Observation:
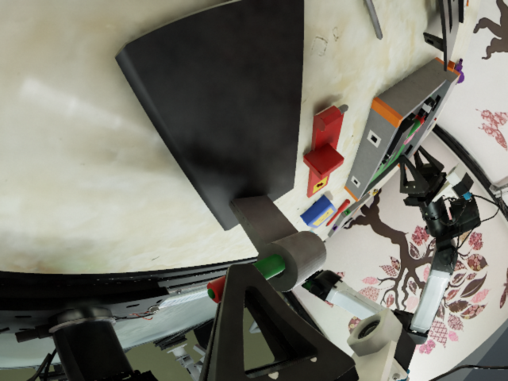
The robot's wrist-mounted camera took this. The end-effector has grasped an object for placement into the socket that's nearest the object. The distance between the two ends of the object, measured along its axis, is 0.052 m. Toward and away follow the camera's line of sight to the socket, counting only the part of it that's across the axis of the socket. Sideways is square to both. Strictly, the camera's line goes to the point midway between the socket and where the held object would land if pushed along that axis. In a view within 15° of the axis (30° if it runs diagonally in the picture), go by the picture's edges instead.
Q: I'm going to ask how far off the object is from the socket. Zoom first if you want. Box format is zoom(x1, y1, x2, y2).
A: zoom(230, 200, 330, 300)
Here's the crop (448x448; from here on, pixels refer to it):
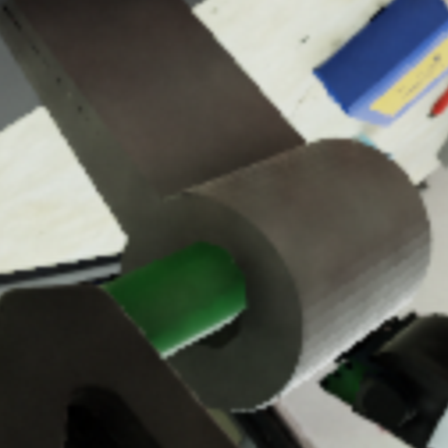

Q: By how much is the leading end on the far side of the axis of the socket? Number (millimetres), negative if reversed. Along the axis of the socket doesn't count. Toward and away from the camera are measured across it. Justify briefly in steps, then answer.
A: Leading end at (217, 279), socket at (205, 307)
Gap along the axis ≈ 0.9 mm
Pushed straight in, it lands at (221, 278)
Its miss has a component of 27.7 px towards the camera
Scale that way ≈ 4.96 px/mm
Offset = 27.7 / 4.96 = 5.6 mm
Final answer: -5.6

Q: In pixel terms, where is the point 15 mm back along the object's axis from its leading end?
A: (141, 317)

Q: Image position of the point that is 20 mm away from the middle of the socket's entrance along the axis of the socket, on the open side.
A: (114, 352)

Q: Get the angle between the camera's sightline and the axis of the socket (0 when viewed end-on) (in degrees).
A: 43 degrees

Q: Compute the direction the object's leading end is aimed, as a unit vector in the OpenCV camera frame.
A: [0.76, -0.14, 0.63]
